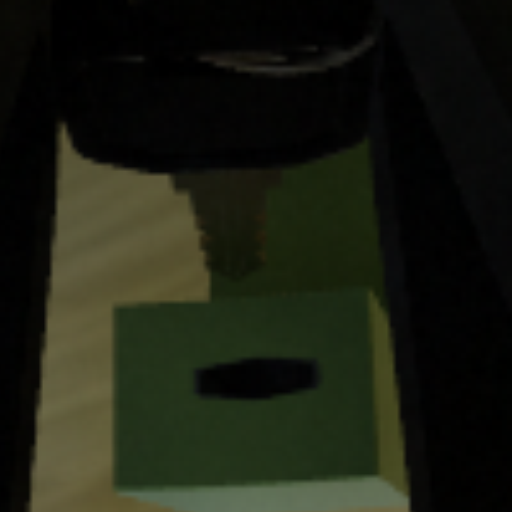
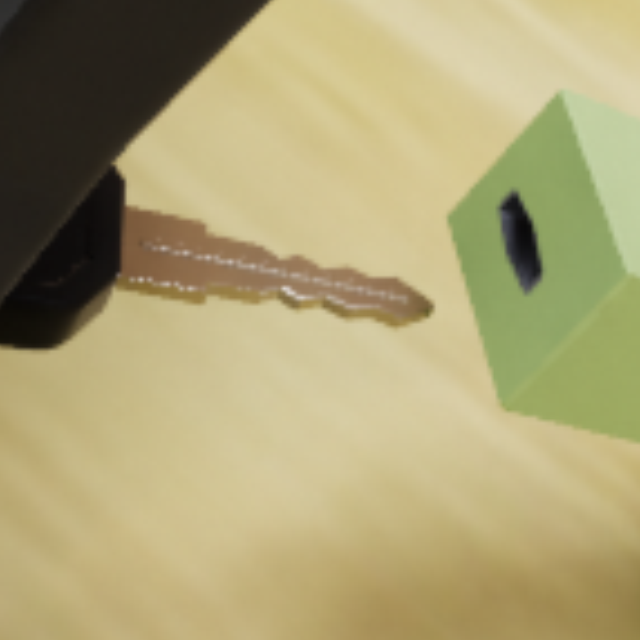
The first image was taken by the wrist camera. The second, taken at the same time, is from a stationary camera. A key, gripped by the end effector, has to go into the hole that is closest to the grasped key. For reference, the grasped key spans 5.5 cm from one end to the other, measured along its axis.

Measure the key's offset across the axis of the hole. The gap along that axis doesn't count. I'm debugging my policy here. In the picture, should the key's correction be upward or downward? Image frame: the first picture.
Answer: Downward
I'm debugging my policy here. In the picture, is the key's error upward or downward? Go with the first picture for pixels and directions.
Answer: Upward
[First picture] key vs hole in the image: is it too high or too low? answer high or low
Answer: high
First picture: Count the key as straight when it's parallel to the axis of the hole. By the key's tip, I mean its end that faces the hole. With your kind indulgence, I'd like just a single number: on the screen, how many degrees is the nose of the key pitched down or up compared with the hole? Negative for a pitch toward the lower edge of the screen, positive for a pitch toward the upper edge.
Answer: -11°
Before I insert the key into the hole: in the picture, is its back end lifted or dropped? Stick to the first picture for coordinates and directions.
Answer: Lifted
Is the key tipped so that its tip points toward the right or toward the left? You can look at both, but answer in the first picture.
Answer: Its tip points toward the left.
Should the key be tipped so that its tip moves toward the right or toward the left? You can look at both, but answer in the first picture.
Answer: Its tip should move toward the right.
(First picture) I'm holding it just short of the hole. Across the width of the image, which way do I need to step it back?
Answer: To the right.
